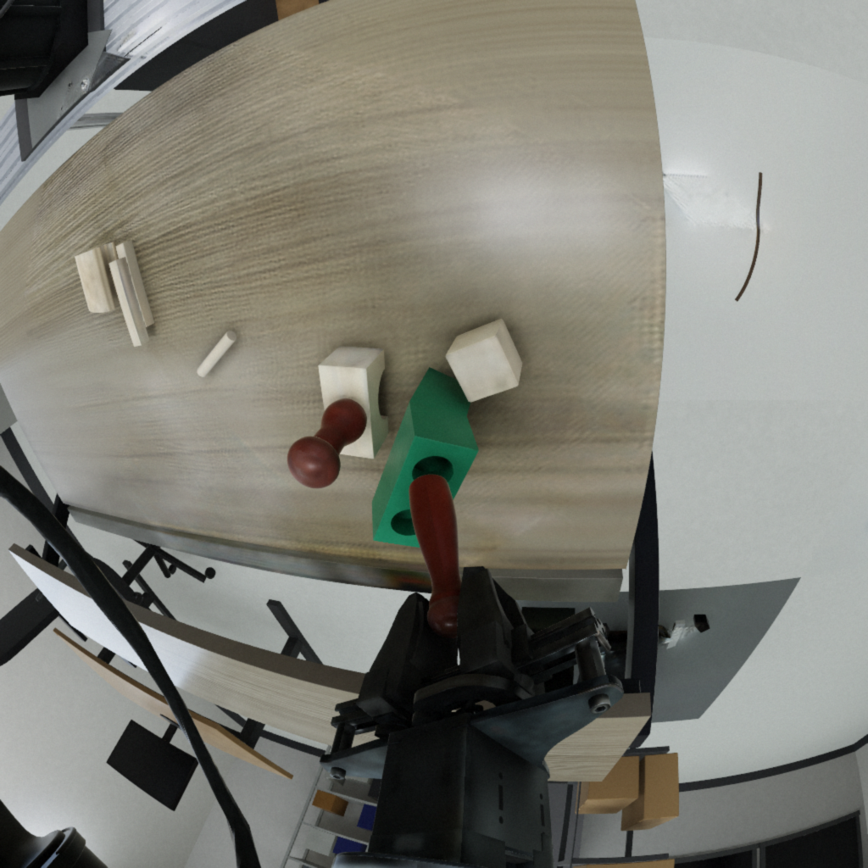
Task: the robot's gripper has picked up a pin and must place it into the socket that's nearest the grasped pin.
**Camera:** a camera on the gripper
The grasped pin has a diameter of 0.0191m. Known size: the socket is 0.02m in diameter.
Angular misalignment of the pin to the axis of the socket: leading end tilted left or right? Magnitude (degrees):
0 degrees

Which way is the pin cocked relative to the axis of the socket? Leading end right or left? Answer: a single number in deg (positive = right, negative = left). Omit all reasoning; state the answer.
0

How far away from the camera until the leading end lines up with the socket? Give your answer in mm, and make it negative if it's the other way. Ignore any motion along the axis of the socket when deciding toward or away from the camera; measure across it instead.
2.2

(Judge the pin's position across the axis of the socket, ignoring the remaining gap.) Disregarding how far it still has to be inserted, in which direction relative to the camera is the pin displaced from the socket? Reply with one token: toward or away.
toward

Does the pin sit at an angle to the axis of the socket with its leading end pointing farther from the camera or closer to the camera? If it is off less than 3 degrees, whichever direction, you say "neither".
closer

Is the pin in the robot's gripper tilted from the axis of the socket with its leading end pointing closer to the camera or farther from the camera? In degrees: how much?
closer, 7 degrees
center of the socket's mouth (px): [432, 472]
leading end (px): [428, 486]
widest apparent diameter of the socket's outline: 42 px
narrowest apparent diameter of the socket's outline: 32 px
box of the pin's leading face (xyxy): [408, 473, 448, 499]
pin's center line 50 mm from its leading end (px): [446, 583]
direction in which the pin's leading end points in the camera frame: [-0.15, -0.66, 0.74]
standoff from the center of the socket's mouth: 11.6 mm
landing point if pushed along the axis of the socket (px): [425, 470]
